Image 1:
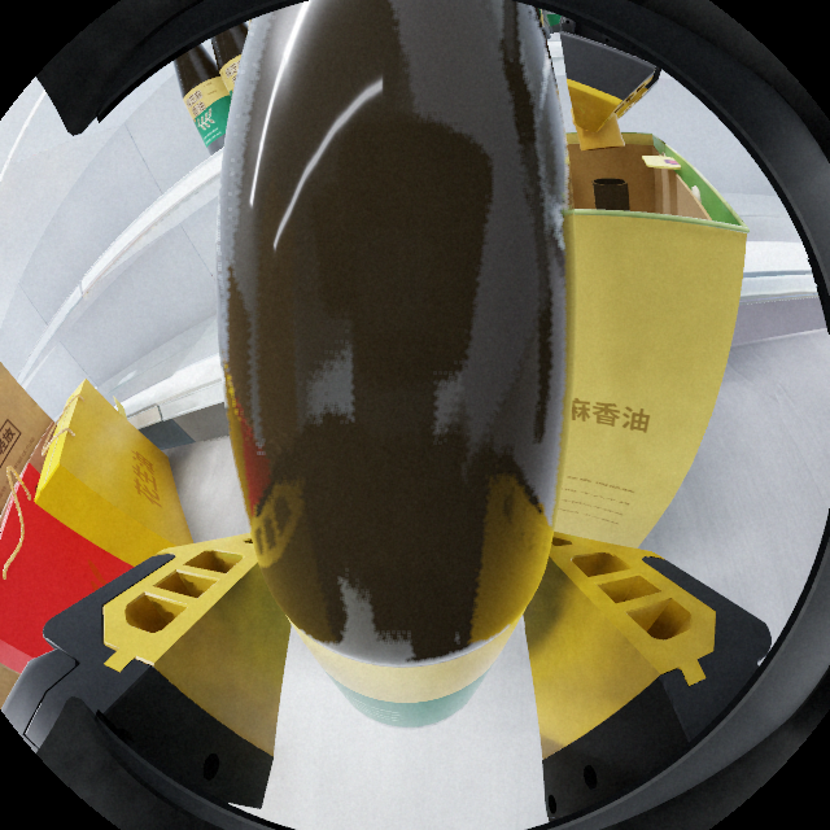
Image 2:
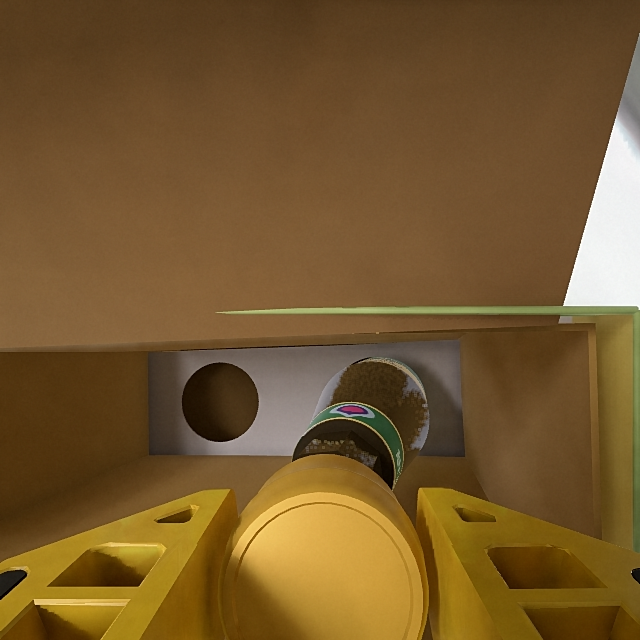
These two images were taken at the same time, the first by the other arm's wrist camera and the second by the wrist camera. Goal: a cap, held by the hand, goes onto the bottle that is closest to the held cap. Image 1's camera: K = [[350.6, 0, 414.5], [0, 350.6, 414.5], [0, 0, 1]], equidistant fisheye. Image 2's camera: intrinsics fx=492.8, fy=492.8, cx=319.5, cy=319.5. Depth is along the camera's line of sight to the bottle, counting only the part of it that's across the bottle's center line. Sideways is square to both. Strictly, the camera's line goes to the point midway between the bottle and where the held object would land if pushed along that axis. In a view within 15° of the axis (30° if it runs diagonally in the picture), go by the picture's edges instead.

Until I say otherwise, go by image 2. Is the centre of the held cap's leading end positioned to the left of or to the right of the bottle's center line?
Right
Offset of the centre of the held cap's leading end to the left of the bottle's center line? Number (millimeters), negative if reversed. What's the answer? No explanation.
-3.7
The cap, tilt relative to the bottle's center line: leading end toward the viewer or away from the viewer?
Away
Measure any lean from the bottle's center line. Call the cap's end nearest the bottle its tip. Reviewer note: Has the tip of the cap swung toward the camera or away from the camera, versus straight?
The tip has swung 10° away from the camera.
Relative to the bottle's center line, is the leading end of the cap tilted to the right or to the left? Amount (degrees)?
Left, 5 degrees
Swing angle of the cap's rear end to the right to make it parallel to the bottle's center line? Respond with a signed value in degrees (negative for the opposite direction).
-5
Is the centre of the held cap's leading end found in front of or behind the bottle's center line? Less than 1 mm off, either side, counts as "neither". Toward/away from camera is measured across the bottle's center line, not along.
In front
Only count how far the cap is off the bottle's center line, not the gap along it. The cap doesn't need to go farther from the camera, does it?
Yes, it does.
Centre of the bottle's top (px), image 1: [609, 181]
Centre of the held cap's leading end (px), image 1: [603, 148]
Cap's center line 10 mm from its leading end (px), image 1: [599, 135]
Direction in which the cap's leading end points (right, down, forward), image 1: [0.33, 0.78, 0.53]
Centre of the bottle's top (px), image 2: [324, 501]
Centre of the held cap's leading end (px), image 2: [325, 534]
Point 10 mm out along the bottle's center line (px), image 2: [317, 514]
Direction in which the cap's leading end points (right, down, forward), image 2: [0.03, 0.16, 0.99]
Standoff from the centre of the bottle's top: 25.3 mm
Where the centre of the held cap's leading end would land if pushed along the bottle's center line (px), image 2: [343, 497]
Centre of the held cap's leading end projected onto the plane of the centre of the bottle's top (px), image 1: [607, 180]
